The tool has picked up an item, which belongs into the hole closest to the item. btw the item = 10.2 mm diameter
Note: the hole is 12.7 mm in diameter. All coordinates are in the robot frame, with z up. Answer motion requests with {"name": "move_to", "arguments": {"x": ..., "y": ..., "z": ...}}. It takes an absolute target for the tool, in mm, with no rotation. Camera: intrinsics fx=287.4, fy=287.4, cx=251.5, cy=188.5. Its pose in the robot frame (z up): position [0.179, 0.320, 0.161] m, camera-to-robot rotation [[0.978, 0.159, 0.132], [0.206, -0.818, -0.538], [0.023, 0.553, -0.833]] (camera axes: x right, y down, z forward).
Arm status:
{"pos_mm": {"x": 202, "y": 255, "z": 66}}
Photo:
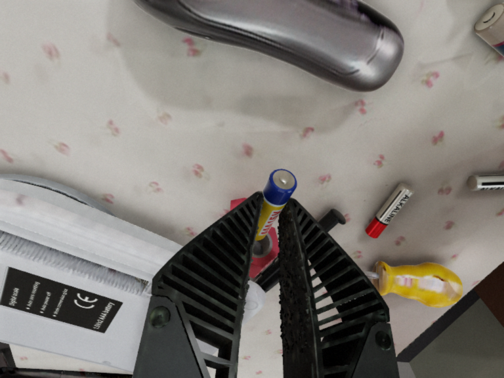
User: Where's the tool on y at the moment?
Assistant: 255 mm
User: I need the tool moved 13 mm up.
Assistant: {"name": "move_to", "arguments": {"x": 202, "y": 255, "z": 79}}
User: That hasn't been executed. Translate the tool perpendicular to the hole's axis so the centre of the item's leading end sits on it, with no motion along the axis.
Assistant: {"name": "move_to", "arguments": {"x": 205, "y": 254, "z": 68}}
